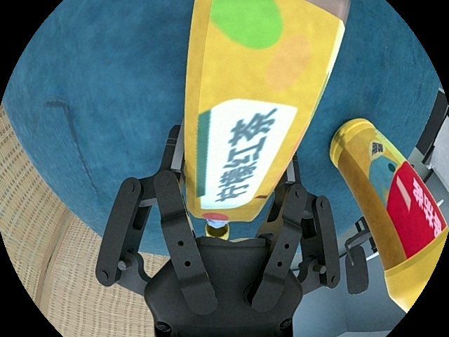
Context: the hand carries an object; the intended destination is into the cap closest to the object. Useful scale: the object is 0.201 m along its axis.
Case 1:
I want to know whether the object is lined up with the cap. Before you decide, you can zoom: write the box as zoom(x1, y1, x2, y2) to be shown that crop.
zoom(150, 150, 250, 250)
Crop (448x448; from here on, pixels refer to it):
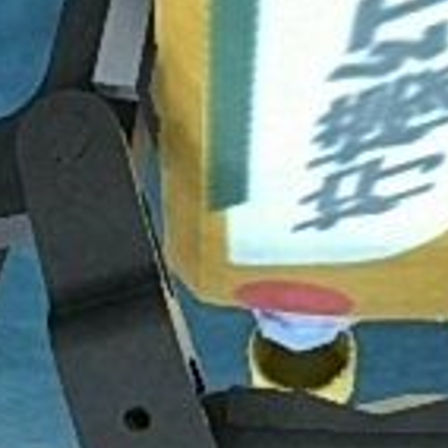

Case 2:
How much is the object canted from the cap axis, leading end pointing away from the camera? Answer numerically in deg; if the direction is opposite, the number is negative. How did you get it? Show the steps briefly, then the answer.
Leading end at x=299, y=307
50 mm back along its center line: x=329, y=189
If it were straight, that would be at x=289, y=179
The difference has a component of 11.0 px towards the camera
At about 4.05 px/mm, that's 11.0 / 4.05 = 2.7 mm
Its rear end leans asin(2.7 / 50) = 3° that way, so its leading end points away from the camera
So: 3

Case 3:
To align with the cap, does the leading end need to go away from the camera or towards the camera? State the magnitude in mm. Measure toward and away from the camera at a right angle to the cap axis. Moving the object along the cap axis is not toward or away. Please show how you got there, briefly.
Leading end at x=299, y=307, cap at x=301, y=347
Gap along the axis ≈ 21.3 mm
Pushed straight in, it lands at x=302, y=345
Its miss has a component of 1.9 px away from the camera
Scale that way ≈ 3.26 px/mm
Offset = 1.9 / 3.26 = 0.6 mm
So: Towards, 0.6 mm

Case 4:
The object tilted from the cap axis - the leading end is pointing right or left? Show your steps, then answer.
Leading end at x=299, y=307
50 mm back along its center line: x=329, y=189
If it were straight, that would be at x=289, y=179
The difference has a component of 38.2 px right
At about 5.24 px/mm, that's 38.2 / 5.24 = 7.3 mm
Its rear end leans asin(7.3 / 50) = 8° that way, so its leading end points left
So: Left

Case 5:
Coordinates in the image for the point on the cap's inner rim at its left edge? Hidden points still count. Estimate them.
x=254, y=350

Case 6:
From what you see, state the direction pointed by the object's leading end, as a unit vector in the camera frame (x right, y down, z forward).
[-0.15, 0.70, 0.70]

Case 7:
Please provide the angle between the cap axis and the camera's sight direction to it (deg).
26°
